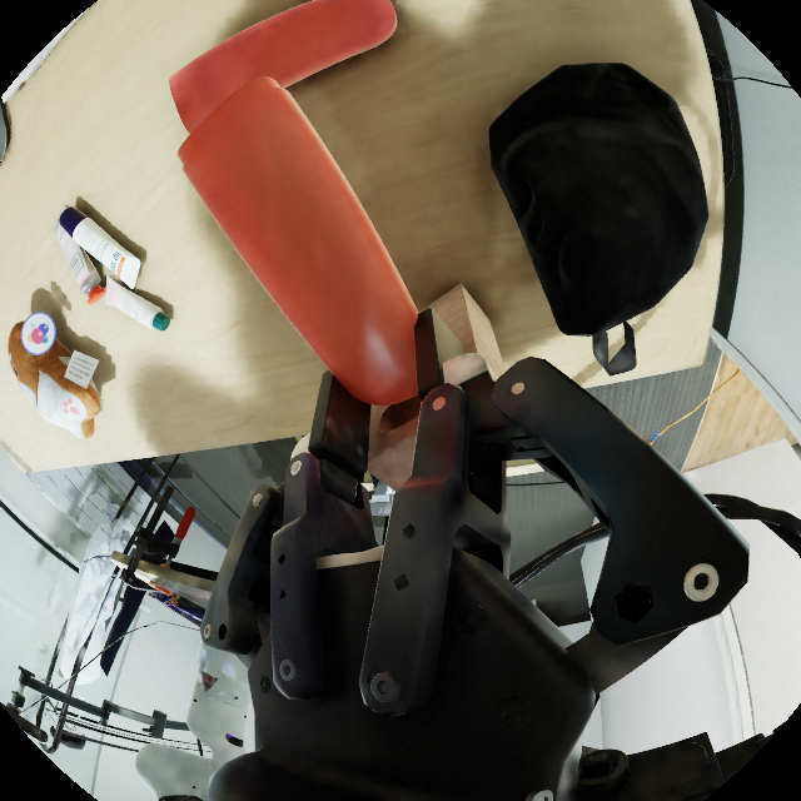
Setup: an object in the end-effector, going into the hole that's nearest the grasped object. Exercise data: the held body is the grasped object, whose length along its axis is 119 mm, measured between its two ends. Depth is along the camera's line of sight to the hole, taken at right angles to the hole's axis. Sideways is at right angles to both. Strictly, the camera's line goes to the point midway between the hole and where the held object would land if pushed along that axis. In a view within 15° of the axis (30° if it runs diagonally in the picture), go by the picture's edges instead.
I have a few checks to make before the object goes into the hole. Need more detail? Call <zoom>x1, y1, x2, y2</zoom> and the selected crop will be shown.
<zoom>40, 20, 530, 510</zoom>
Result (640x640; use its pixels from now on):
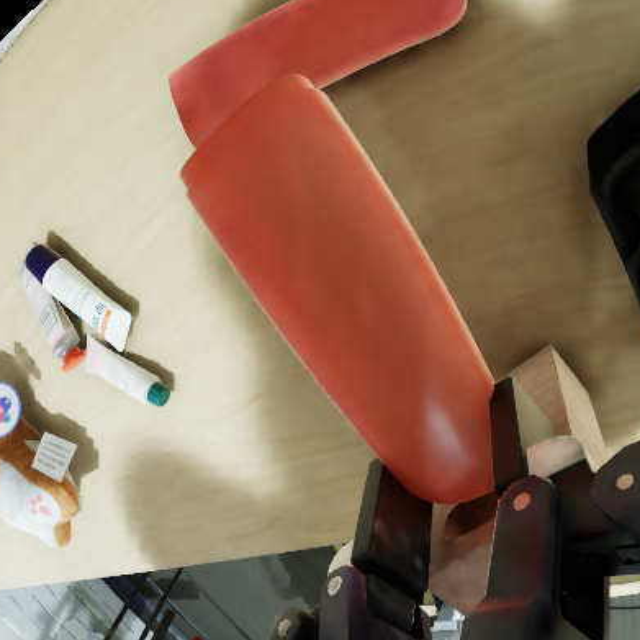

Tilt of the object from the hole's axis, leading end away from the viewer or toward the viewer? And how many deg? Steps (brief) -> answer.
If it were straight, the object would be seen about 63° from end-on
It's seen about 62° from end-on
Its back end leans 63 - 62 = 1° toward the viewer, so its leading end points away from the viewer
=> away, 1°

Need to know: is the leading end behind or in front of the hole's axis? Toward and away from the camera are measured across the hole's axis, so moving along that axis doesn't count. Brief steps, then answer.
Leading end at [480, 490], hole at [489, 500]
Gap along the axis ≈ 2.4 mm
Pushed straight in, it lands at [485, 495]
Its miss has a component of 6.3 px away from the viewer
Scale that way ≈ 1.65 px/mm
Offset = 6.3 / 1.65 = 3.8 mm
=> behind

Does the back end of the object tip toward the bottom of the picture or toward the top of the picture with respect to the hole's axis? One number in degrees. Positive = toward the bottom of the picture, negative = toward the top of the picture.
-11

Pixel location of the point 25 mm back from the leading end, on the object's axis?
[434, 419]

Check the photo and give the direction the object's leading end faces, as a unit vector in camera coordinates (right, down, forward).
[0.49, 0.73, 0.47]

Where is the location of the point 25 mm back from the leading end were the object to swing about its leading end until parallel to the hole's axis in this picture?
[419, 431]
